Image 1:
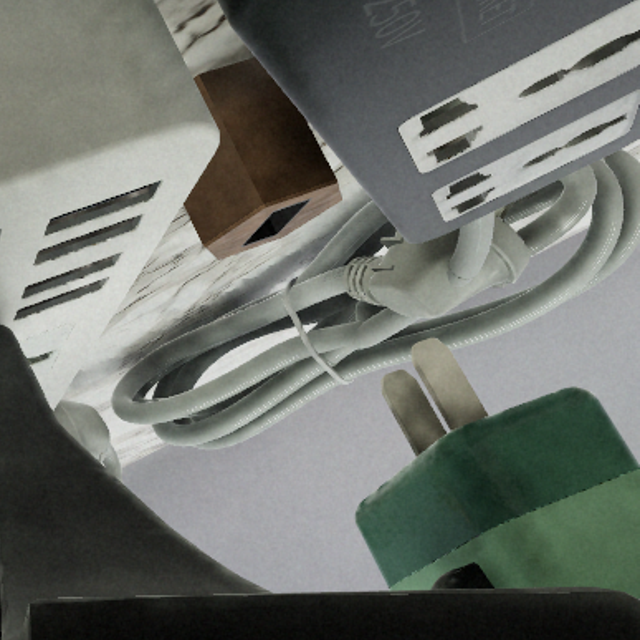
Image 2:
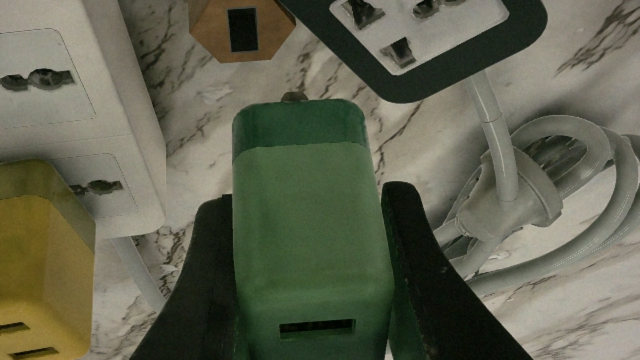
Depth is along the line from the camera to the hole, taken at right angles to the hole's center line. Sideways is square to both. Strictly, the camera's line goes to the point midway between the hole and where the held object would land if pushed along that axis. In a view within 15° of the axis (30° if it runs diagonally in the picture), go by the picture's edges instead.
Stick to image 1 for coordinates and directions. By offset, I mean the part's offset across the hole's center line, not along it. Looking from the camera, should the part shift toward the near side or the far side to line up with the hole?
Near side
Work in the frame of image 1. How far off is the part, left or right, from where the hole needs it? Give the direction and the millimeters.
8.8 mm right
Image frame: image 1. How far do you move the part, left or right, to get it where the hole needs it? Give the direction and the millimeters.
8.8 mm left
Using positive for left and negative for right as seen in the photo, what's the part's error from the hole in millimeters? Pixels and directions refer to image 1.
-8.8 mm
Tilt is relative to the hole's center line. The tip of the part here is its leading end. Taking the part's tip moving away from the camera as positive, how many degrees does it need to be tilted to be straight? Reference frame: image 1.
-8°
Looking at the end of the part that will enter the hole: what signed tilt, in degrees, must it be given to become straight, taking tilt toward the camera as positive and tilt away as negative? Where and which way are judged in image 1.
8°
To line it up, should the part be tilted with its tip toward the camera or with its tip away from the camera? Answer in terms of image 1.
Tilt it 8° with its tip toward the camera.
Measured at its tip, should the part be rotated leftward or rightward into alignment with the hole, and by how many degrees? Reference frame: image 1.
Rightward, 2°
